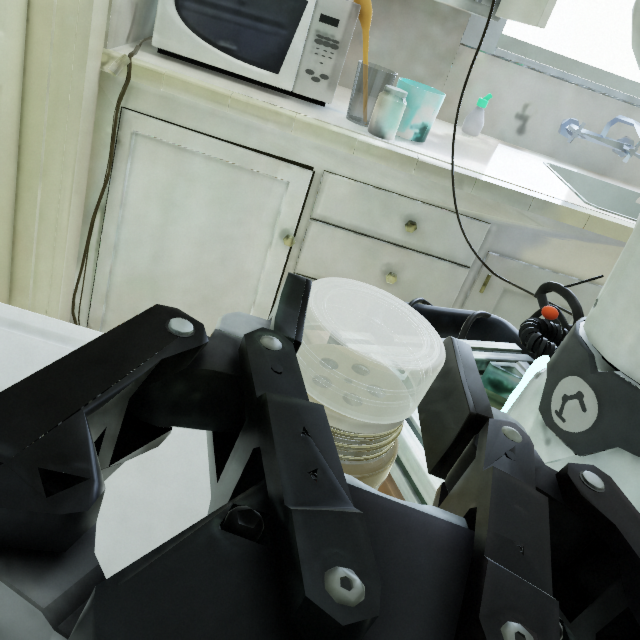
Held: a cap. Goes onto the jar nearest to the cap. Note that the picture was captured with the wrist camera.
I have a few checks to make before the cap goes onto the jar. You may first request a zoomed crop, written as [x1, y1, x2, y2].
[240, 270, 460, 490]
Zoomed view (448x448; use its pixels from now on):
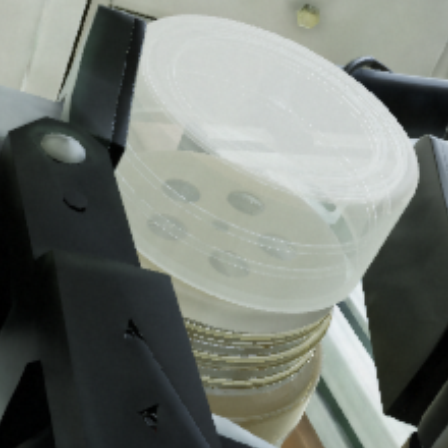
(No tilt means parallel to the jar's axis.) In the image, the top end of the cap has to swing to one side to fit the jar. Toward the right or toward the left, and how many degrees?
Toward the left, 6.4°
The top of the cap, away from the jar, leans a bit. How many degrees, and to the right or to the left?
6.4° to the right
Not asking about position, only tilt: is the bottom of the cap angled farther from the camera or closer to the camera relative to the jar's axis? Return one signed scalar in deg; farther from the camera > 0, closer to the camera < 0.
0.4
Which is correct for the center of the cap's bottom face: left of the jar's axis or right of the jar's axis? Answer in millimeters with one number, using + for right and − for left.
-0.7
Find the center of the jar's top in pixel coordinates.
(220, 224)
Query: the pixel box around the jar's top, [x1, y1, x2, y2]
[91, 146, 347, 315]
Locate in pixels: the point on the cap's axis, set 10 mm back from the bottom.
(253, 148)
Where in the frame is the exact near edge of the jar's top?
(192, 299)
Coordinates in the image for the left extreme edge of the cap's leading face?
(87, 133)
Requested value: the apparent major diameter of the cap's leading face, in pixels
309
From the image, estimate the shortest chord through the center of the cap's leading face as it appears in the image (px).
161
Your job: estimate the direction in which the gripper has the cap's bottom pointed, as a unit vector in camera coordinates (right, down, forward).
[-0.38, 0.79, 0.48]
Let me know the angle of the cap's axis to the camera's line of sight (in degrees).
58.6
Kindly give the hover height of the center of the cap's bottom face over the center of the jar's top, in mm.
4.6
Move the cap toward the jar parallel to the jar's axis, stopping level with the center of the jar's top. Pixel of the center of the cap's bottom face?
(214, 227)
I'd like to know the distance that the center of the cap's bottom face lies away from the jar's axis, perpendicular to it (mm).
1.7
